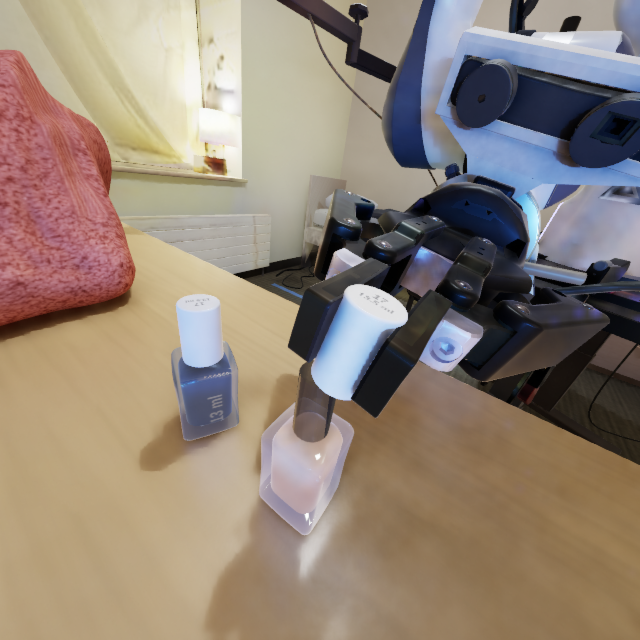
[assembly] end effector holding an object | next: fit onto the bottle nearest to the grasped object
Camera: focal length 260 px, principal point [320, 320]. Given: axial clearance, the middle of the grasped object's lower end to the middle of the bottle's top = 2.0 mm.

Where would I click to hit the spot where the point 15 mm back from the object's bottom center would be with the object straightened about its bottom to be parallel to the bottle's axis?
[347, 334]
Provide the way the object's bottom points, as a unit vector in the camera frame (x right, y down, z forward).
[-0.31, 0.78, 0.54]
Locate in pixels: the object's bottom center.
[338, 376]
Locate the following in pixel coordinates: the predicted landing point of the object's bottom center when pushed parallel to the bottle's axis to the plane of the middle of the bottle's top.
[337, 381]
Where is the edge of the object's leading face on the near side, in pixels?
[334, 398]
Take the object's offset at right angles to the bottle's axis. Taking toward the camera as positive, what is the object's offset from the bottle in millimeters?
2.4 mm
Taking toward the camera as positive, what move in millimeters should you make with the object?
-2.4 mm
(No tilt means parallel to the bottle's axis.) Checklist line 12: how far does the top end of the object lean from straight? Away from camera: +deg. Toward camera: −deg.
-4°
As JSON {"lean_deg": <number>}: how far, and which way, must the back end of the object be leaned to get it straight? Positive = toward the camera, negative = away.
{"lean_deg": -4}
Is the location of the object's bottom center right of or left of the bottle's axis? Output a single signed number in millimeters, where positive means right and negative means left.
5.6
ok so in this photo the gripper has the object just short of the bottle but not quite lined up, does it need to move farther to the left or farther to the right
farther to the left
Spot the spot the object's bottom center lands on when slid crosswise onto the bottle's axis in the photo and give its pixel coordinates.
[321, 367]
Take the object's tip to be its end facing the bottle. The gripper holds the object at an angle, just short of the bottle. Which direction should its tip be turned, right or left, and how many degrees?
Right, 11 degrees
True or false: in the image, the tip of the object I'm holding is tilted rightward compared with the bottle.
False
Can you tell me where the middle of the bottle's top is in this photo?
[320, 372]
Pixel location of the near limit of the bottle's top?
[316, 387]
